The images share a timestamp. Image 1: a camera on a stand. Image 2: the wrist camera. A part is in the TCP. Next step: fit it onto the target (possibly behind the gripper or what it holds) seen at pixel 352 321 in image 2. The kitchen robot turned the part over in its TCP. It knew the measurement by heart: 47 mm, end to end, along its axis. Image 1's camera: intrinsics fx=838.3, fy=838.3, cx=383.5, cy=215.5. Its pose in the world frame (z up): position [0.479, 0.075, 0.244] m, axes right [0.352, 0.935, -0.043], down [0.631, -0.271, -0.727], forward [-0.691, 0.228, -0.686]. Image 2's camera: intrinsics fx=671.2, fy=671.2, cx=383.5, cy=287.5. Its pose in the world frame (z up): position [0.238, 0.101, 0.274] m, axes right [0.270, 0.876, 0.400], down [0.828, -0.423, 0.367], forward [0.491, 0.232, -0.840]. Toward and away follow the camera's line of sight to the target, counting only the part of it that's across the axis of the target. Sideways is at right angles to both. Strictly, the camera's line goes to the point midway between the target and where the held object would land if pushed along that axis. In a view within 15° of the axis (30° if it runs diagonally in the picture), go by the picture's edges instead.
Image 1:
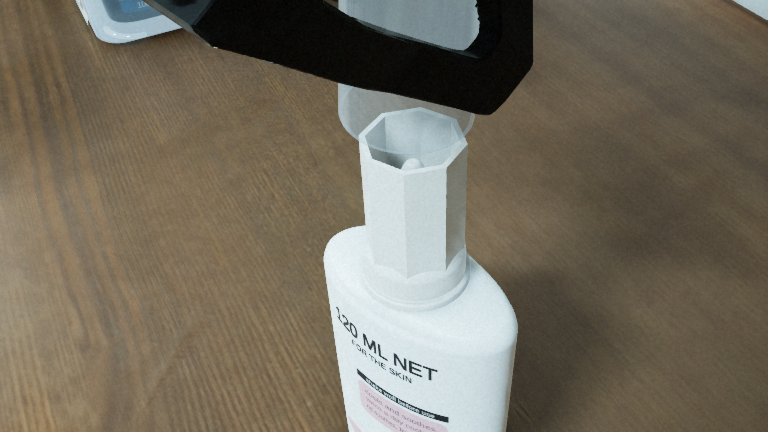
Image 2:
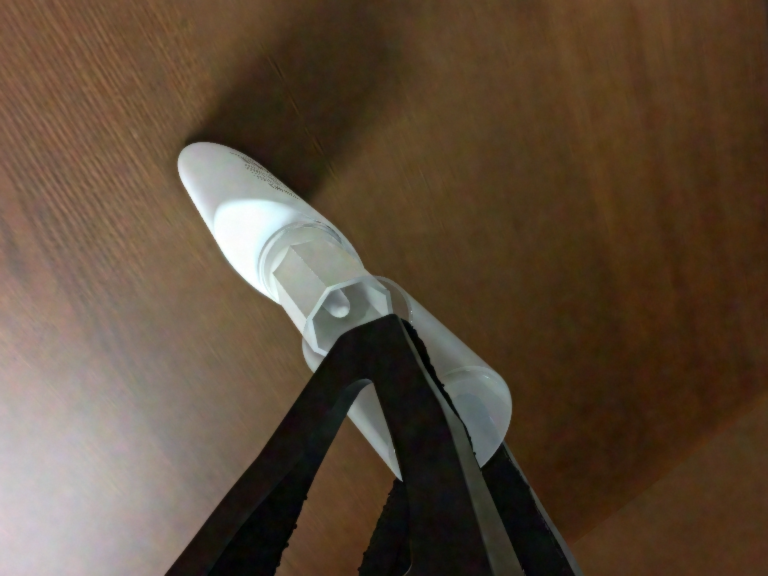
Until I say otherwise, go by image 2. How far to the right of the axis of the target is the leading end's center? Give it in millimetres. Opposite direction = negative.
-0.3

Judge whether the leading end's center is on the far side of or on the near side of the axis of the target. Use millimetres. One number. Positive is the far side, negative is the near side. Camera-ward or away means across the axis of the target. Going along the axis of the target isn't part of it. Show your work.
Image 2: leading end at x=359, y=331, target at x=352, y=321
Image 1: leading end at x=406, y=109, target at x=412, y=139
Let g be the gap along the axis, d the offset away from image 2's camera, and s the offset to the right in image 2
s ≈ -0.3 mm
In image 2 it looks 3.1 mm out along the axis: 0.54 g + 0.84 d = 3.1
In image 1 it looks 6.9 mm out along the axis: 0.79 g - 0.48 d + 0.39 s = 6.9
Solving: g = 8.0 mm, d = -1.5 mm
Answer: -1.5

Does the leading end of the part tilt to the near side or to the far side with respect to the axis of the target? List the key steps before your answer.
If it were straight, the part would be seen about 34° from end-on
It's seen about 38° from end-on
Its tail end leans 38 - 34 = 4° to the far side, so its leading end points to the near side
Answer: Near side

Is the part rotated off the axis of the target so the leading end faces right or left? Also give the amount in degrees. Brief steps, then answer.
Leading end at x=359, y=331
10 mm back along its center line: x=376, y=349
If it were straight, that would be at x=373, y=348
The difference has a component of 1.0 px right
At about 4.04 px/mm, that's 1.0 / 4.04 = 0.2 mm
Its tail end leans asin(0.2 / 10) = 1° that way, so its leading end points left
Answer: 1° left
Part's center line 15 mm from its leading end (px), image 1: x=409, y=55
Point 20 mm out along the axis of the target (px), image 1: x=410, y=67
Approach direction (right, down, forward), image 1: [0.04, 0.73, 0.69]
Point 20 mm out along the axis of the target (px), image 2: x=381, y=354
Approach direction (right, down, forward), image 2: [-0.40, -0.37, 0.84]
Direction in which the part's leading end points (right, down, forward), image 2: [-0.46, -0.40, 0.80]
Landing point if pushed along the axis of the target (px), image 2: x=348, y=318
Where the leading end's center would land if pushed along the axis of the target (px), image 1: x=407, y=137

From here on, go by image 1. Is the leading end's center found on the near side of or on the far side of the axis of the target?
Far side

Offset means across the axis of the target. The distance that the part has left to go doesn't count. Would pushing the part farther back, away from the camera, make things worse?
Yes
